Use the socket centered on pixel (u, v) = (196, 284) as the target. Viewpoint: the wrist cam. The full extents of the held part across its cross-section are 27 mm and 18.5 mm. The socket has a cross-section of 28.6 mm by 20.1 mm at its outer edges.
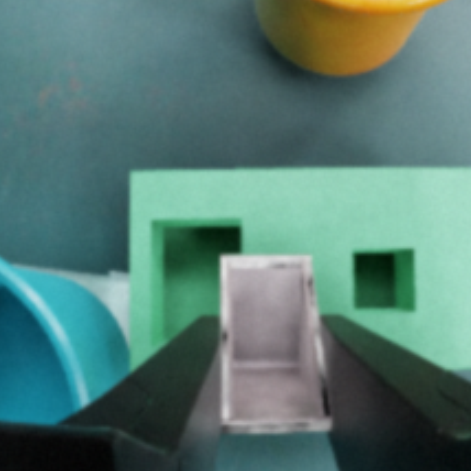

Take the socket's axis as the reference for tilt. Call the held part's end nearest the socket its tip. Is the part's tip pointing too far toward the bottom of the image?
No
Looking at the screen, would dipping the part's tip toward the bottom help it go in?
Yes
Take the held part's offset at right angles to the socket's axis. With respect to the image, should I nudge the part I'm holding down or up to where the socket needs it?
up
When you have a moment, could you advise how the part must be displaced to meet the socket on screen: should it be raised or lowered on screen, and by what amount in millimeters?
Raised, 7 mm
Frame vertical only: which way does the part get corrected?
Toward the top
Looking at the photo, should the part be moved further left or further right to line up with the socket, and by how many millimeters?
Further left, 15 mm
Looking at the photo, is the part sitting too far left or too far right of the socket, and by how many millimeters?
Too far right, 15 mm
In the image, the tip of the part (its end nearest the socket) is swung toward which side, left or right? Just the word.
left
